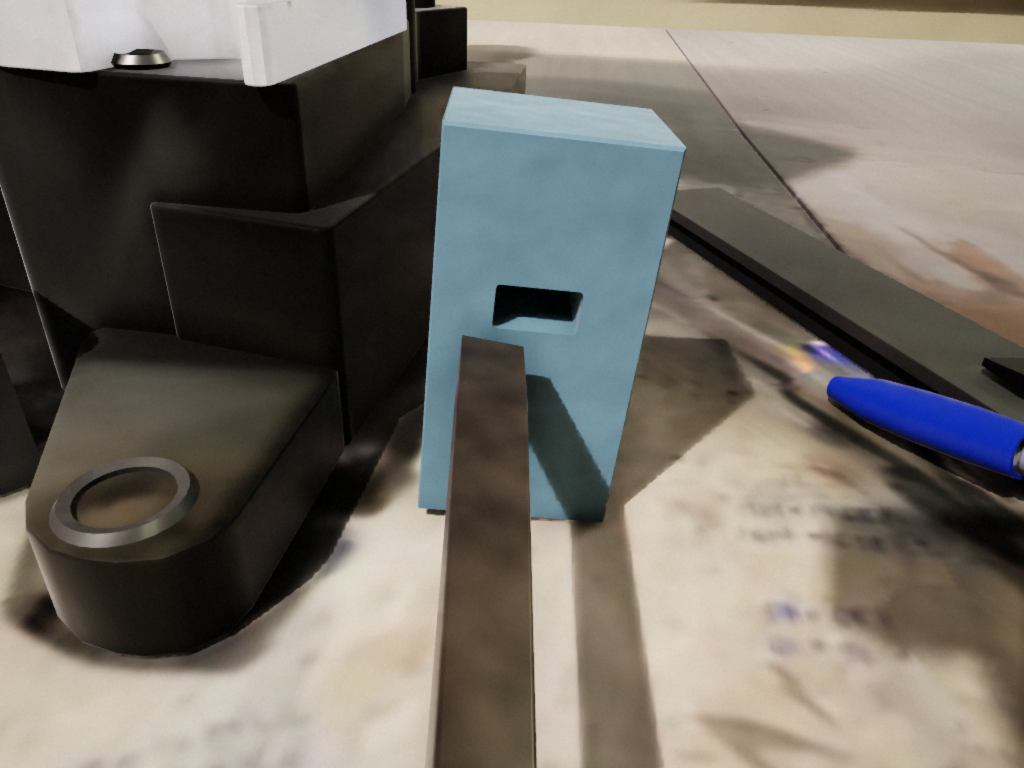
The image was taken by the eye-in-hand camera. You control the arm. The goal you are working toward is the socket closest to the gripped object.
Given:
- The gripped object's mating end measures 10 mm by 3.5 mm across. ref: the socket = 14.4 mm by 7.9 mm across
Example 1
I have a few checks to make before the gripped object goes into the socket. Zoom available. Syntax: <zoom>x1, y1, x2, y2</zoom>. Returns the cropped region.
<zoom>300, 220, 630, 550</zoom>
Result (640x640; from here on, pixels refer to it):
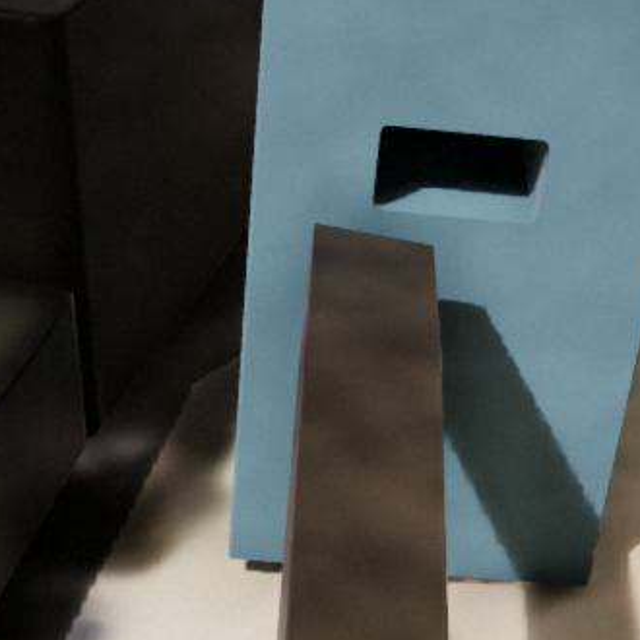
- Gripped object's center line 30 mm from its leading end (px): [366, 477]
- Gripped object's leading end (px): [373, 237]
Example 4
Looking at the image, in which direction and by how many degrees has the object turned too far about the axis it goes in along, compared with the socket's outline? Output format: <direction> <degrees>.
clockwise 6
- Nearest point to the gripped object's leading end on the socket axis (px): [463, 211]
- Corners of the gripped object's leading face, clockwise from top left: [315, 221], [433, 243], [431, 252], [313, 230]
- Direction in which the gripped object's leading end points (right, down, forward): [0.00, -0.57, 0.82]
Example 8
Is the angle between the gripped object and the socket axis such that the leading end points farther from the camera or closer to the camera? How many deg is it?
Closer, 5 degrees
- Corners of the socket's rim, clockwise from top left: [381, 124], [550, 141], [536, 224], [371, 209]
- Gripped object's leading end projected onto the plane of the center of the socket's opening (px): [374, 200]
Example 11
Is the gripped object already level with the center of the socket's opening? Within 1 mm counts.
No
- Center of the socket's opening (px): [460, 175]
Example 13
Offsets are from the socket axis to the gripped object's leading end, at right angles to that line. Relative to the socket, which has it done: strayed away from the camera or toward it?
away
